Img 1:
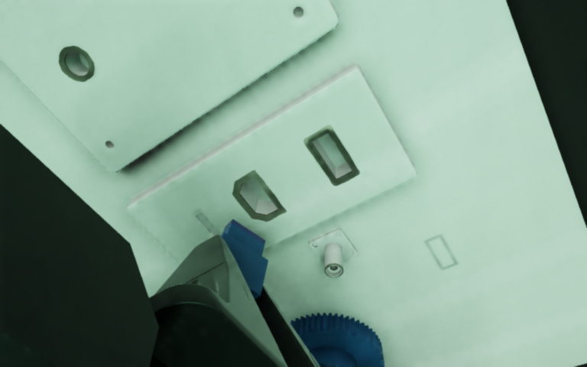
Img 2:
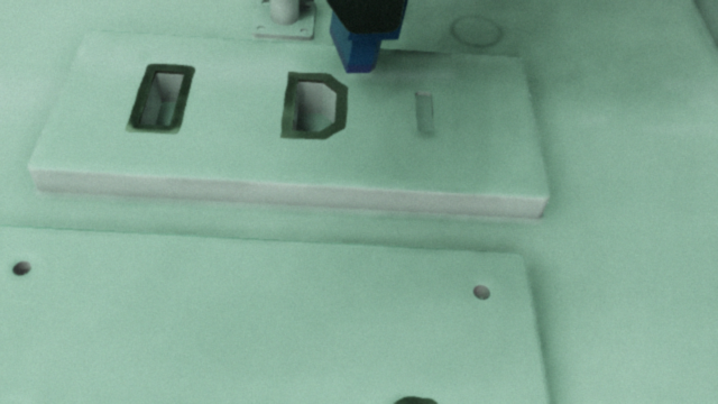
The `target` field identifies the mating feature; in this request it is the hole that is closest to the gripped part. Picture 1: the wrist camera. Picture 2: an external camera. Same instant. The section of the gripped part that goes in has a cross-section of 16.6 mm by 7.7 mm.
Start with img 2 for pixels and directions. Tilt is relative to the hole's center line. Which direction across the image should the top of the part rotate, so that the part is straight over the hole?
Left
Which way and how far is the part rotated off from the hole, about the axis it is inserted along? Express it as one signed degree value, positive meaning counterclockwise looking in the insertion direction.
+18°
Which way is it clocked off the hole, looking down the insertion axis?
Counterclockwise
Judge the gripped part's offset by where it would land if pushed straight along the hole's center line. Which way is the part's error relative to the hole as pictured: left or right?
Right
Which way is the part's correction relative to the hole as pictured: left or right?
Left
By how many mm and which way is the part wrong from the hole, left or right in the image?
8.4 mm right
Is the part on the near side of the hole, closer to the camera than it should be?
No
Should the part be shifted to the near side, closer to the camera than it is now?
Yes
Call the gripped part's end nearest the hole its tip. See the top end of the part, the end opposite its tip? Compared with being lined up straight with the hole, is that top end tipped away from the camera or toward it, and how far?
Away from the camera, 4 degrees.
